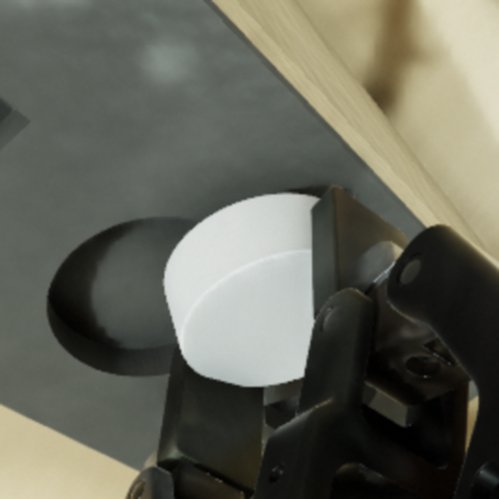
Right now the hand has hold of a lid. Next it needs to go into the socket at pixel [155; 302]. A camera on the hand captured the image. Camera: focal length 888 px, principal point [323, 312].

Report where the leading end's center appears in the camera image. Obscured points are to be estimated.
[263, 267]
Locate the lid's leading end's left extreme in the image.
[166, 295]
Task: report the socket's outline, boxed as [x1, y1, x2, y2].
[47, 217, 257, 376]
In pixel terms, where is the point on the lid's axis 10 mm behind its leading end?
[275, 301]
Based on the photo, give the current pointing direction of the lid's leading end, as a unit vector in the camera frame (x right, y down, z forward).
[-0.30, -0.75, 0.59]
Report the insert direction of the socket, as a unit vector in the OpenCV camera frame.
[-0.28, -0.65, 0.70]
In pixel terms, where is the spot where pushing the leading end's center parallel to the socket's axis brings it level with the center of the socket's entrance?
[255, 246]
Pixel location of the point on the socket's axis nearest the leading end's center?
[160, 324]
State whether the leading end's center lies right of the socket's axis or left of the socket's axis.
Right
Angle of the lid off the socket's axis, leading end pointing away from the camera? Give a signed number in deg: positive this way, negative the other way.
-9
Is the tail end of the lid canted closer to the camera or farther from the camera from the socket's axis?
Farther
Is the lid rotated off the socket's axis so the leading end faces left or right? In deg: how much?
0°
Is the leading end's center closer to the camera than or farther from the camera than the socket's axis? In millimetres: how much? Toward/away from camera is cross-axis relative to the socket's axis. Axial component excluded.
7.7 mm closer
